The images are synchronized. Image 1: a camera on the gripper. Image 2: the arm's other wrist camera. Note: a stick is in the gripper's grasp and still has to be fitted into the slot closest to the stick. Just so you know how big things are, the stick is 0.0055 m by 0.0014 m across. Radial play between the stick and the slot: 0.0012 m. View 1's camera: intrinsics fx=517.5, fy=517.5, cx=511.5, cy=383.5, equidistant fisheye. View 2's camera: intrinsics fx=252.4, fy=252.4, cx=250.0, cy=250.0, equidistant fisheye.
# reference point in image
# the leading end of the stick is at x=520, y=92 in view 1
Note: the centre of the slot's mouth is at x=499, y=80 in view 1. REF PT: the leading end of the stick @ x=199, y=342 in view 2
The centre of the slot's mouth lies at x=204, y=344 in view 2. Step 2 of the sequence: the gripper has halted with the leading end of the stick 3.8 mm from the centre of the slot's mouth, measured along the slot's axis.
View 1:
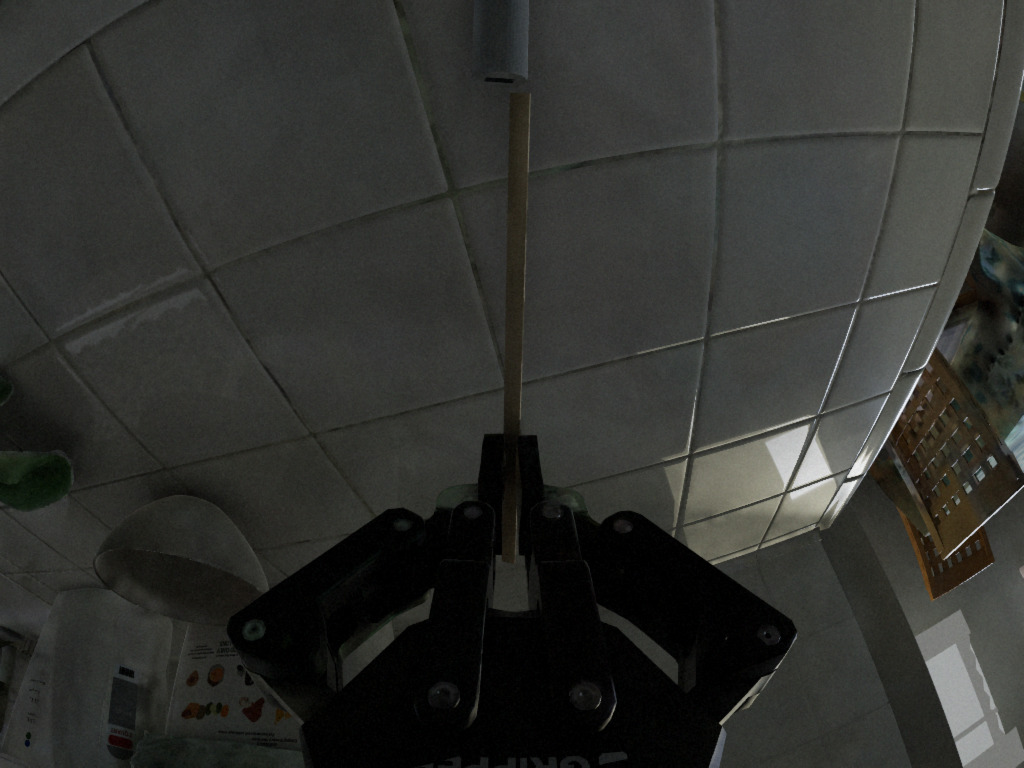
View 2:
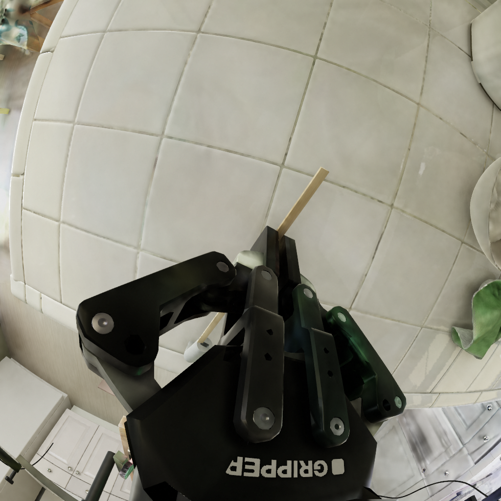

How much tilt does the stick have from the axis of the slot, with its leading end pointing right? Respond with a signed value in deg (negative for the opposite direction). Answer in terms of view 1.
0
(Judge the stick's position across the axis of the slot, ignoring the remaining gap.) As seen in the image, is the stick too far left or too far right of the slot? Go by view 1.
Too far right
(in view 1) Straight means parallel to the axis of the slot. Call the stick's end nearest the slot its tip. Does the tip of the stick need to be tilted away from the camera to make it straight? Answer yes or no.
yes
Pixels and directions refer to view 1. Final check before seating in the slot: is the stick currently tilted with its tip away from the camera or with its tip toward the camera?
It is tilted with its tip 12° toward the camera.
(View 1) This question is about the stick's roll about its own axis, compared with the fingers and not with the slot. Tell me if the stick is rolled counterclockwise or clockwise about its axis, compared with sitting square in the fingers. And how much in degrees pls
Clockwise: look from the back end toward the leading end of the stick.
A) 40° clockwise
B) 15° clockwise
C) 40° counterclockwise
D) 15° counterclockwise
D
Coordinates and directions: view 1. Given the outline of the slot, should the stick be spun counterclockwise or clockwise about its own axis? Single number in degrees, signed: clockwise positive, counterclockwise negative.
25
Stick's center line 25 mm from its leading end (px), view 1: x=518, y=182
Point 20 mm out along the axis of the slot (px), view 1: x=497, y=150
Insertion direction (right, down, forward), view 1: [0.02, -0.96, -0.27]
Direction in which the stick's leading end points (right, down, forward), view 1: [0.02, -0.88, -0.47]
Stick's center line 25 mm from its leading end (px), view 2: x=210, y=328
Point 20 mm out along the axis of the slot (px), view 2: x=212, y=338
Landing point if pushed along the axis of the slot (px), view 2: x=198, y=343
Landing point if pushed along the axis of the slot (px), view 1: x=520, y=79
